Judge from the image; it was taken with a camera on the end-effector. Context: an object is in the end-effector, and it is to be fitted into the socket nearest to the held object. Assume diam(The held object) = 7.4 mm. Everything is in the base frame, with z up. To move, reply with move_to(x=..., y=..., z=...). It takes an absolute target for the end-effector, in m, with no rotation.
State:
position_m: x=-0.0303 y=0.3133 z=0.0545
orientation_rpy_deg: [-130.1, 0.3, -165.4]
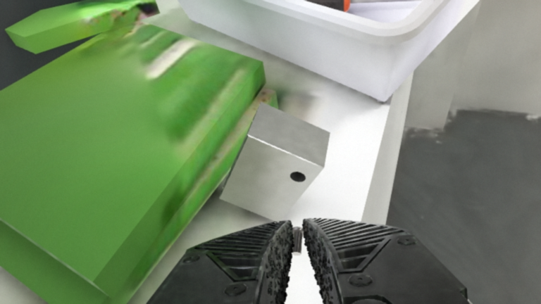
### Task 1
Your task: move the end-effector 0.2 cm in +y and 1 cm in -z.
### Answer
move_to(x=-0.0303, y=0.3153, z=0.0445)

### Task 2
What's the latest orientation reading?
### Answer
[-130.1, 0.3, -165.4]
